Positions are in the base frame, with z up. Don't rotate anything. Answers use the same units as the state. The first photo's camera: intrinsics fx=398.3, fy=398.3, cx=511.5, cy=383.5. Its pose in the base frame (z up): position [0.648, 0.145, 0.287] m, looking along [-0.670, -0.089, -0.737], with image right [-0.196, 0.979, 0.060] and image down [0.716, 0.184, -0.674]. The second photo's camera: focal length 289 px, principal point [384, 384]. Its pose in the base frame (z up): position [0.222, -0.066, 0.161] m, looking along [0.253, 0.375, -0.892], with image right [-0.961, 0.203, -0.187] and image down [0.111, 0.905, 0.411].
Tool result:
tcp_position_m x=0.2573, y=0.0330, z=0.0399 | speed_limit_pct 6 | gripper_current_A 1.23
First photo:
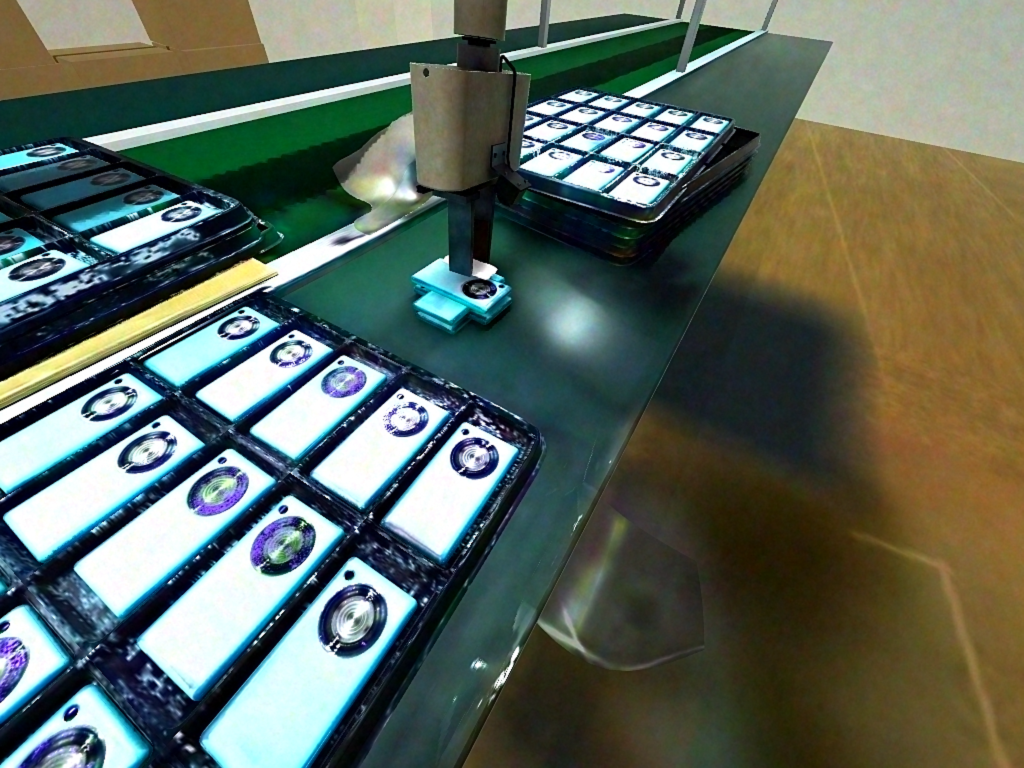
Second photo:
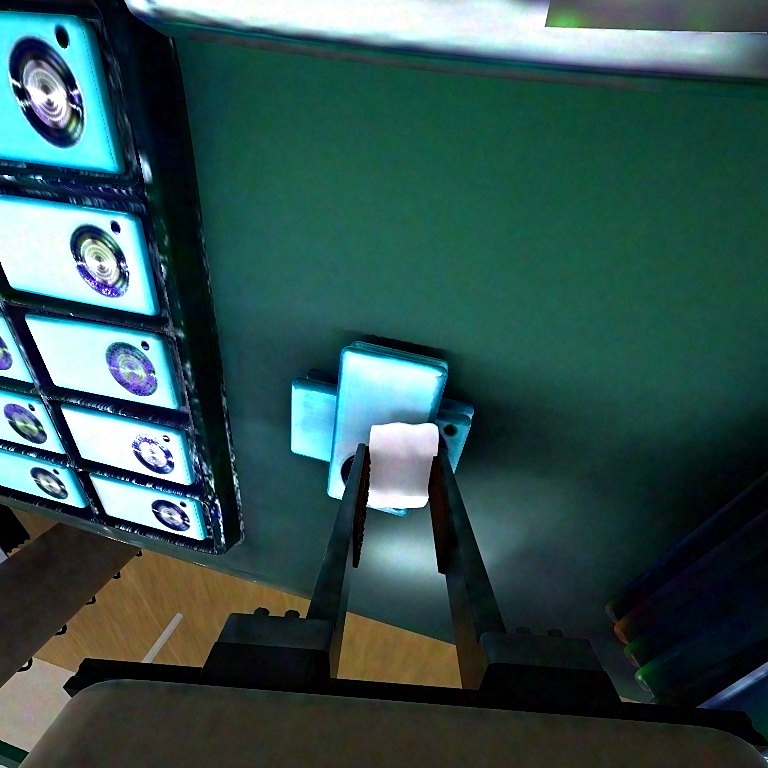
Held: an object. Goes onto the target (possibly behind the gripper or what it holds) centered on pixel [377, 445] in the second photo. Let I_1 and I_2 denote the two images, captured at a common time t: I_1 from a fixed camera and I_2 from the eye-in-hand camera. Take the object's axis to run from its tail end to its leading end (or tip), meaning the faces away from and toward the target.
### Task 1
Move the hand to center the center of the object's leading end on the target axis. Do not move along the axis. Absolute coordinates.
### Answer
x=0.2715, y=0.0263, z=0.0399
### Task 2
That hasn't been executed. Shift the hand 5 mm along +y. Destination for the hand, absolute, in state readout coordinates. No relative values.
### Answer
x=0.2573, y=0.0380, z=0.0399
